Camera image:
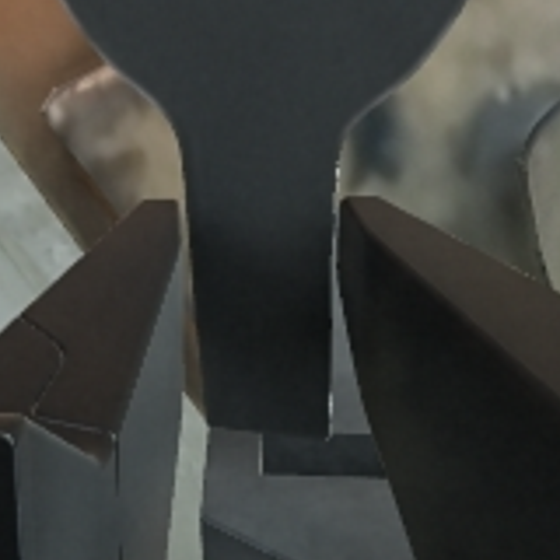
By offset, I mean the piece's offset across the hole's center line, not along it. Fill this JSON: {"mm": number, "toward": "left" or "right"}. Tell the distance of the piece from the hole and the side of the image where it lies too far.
{"mm": 10, "toward": "left"}

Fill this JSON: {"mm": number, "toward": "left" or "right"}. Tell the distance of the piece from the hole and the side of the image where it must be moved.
{"mm": 10, "toward": "right"}

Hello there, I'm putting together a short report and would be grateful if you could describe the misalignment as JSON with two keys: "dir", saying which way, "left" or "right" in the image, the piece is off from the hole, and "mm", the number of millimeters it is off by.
{"dir": "left", "mm": 10}

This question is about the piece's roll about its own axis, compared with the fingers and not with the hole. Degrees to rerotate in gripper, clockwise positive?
-16°

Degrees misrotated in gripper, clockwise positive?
+16°

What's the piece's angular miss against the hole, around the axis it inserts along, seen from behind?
9 degrees clockwise

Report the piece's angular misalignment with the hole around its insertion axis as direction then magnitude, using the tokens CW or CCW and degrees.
CW 9

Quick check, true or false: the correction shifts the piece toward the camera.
False

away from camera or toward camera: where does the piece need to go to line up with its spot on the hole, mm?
away from camera, 3 mm

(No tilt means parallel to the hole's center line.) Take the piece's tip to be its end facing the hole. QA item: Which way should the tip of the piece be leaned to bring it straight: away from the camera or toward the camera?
The tip should be leaned 5° away from the camera.

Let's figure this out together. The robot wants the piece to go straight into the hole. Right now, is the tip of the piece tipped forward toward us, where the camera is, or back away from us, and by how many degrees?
Forward toward us, 5 degrees.
